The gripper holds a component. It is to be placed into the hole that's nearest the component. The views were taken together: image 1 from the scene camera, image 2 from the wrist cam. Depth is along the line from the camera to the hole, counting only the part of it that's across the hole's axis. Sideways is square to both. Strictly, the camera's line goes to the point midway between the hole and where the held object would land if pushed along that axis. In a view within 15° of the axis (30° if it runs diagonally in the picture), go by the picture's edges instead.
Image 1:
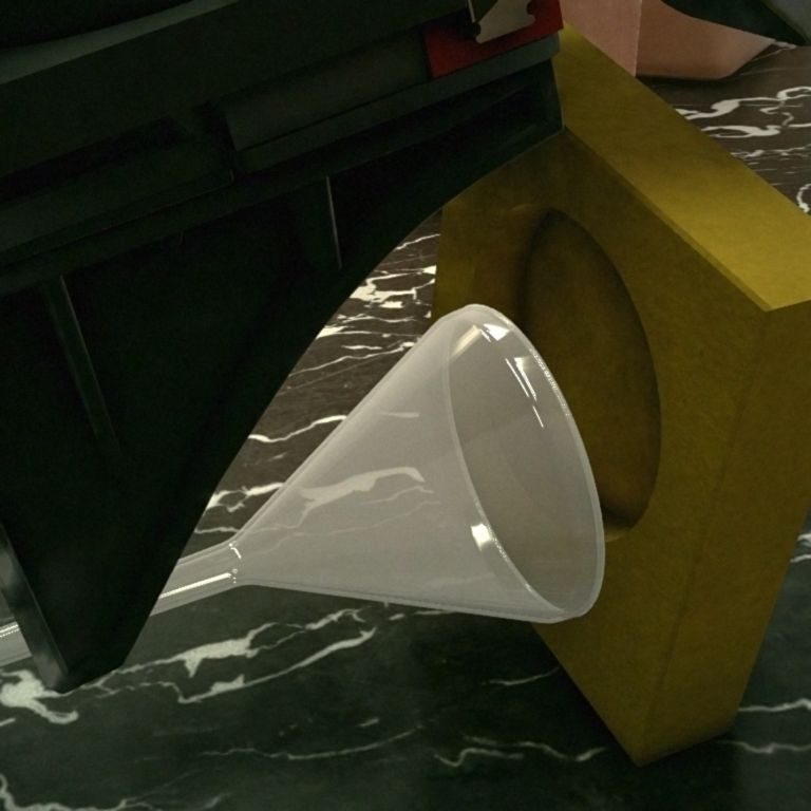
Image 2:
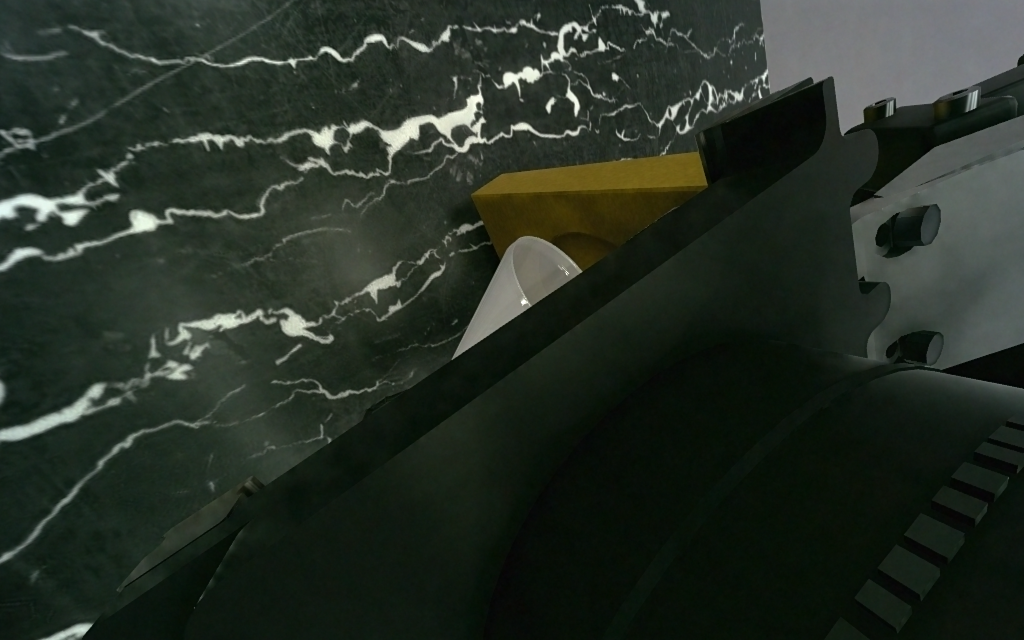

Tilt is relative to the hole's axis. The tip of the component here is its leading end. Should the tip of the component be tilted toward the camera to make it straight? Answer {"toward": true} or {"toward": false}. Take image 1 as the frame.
{"toward": false}

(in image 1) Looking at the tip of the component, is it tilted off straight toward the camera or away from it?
Toward

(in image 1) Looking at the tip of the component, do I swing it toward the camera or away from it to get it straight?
Away

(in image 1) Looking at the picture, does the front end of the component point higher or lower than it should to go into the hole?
higher

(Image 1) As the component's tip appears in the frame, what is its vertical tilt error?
Tip tilted up

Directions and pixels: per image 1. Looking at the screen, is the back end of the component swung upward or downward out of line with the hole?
downward

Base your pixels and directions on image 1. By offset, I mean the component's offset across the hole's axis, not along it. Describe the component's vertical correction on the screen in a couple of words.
Move it up

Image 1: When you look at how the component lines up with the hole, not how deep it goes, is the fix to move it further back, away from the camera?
No

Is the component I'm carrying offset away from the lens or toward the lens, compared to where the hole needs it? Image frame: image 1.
It's offset away from the lens.

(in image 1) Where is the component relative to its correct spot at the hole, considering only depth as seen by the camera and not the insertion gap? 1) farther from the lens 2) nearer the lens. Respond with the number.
1
